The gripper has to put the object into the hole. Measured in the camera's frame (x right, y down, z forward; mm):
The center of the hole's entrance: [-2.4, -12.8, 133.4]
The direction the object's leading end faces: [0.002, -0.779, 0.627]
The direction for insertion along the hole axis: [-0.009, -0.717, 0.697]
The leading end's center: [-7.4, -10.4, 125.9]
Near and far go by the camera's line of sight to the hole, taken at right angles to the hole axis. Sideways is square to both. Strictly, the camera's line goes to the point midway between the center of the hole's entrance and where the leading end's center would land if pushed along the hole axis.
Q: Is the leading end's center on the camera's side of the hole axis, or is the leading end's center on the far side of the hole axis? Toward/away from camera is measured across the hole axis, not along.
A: camera's side
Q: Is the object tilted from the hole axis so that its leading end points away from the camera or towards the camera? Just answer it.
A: towards
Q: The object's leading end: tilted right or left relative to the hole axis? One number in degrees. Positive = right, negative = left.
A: 0
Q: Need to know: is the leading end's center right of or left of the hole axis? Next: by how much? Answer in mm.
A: 5 mm left
